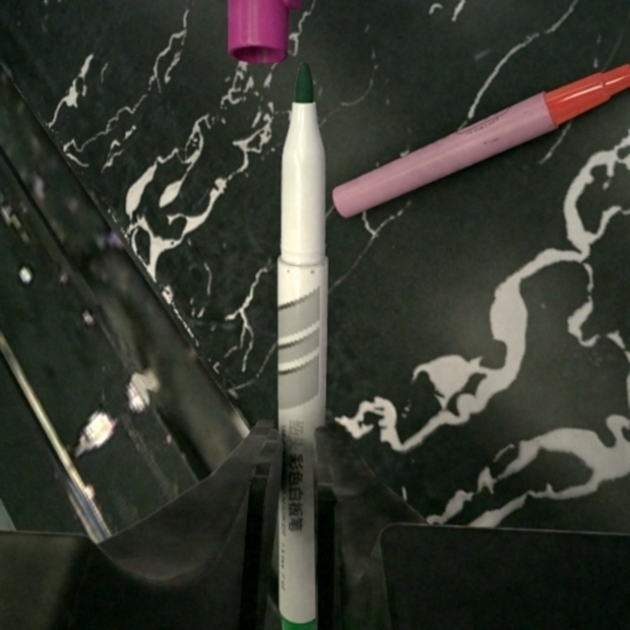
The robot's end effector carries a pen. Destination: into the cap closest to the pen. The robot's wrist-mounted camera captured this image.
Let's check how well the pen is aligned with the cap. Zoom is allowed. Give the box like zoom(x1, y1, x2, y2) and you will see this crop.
zoom(180, 0, 460, 280)
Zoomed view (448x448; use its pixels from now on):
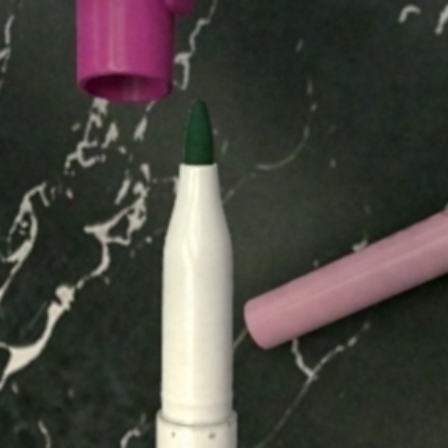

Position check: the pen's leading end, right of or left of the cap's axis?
right

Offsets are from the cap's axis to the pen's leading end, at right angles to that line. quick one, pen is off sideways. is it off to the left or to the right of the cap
to the right

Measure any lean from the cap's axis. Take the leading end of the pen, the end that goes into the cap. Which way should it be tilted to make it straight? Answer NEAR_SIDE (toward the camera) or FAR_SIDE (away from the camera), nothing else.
FAR_SIDE

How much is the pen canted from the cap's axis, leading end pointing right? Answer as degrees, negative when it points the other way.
-1

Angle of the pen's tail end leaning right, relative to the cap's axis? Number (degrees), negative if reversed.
1

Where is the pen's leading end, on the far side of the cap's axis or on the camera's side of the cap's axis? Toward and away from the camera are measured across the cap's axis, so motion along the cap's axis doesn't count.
camera's side
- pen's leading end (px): (199, 99)
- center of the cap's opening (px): (125, 88)
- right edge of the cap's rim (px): (166, 89)
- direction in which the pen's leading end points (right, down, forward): [0.01, -0.92, -0.39]
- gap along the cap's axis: 0.0021 m
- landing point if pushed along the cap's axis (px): (199, 79)
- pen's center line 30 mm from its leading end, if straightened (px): (194, 375)
